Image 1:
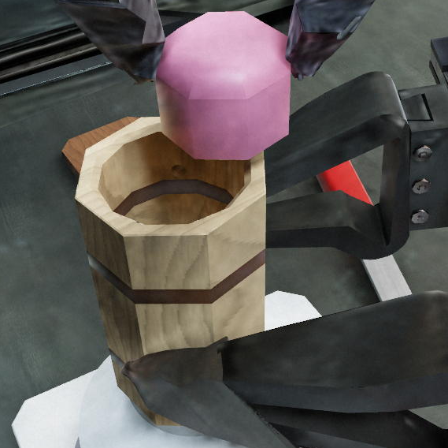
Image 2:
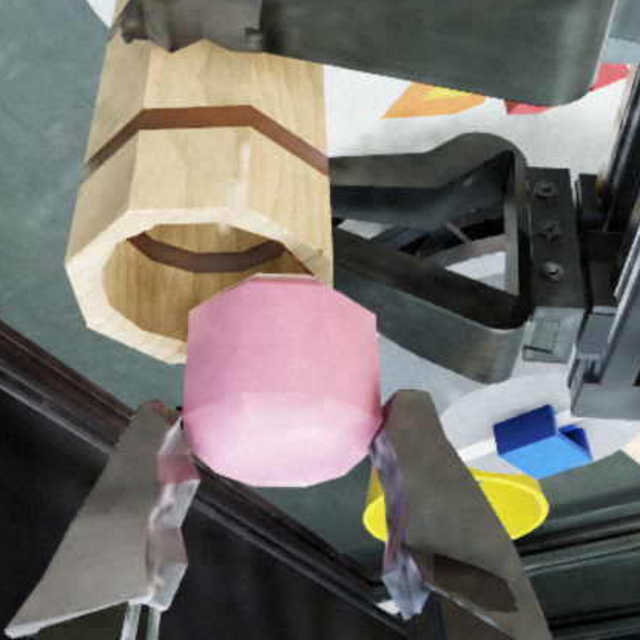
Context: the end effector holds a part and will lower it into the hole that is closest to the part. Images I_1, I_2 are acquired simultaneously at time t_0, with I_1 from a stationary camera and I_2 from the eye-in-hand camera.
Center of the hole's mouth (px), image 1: [170, 170]
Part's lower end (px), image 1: [227, 131]
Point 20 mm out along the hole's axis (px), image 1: [162, 96]
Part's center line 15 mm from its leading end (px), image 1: [224, 77]
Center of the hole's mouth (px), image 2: [202, 295]
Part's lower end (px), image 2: [281, 304]
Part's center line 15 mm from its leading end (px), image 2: [280, 396]
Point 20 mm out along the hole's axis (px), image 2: [195, 404]
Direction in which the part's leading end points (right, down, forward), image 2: [0.02, -0.82, 0.58]
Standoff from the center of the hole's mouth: 6.3 mm
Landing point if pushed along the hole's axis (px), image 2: [281, 272]
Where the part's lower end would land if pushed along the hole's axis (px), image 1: [227, 154]
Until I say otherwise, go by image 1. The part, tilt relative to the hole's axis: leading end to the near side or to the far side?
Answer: Far side
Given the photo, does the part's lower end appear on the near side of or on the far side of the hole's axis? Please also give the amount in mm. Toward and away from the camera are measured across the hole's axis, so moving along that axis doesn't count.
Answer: 4.6 mm to the far side
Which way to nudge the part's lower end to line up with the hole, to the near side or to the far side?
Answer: Near side
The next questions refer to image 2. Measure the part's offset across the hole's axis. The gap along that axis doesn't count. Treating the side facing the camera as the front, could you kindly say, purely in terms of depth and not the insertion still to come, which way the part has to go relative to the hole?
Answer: Toward the back
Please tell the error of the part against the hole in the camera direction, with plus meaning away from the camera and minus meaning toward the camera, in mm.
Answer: -6.7 mm
